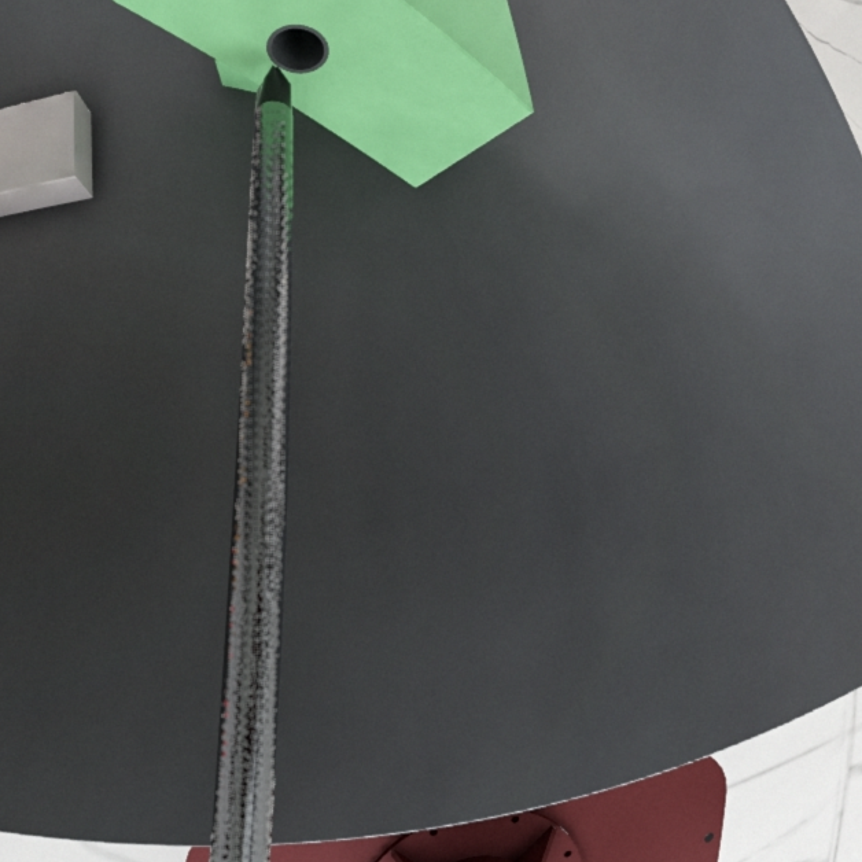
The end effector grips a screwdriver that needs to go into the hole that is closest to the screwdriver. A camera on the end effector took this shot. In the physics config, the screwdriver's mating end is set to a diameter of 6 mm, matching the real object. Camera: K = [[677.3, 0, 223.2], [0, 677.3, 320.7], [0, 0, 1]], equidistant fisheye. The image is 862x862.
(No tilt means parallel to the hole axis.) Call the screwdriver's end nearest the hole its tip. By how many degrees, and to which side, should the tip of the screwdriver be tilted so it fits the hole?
5° to the right
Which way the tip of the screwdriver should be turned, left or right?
It should be turned to the right.
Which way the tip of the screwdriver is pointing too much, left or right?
It points too much to the left.
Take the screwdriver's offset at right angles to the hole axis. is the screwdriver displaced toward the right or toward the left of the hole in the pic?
toward the left
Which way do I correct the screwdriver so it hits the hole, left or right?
right
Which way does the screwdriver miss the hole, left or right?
left
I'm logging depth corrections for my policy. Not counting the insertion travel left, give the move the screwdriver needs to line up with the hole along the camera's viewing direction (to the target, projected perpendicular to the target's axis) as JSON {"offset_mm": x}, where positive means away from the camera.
{"offset_mm": -2.7}
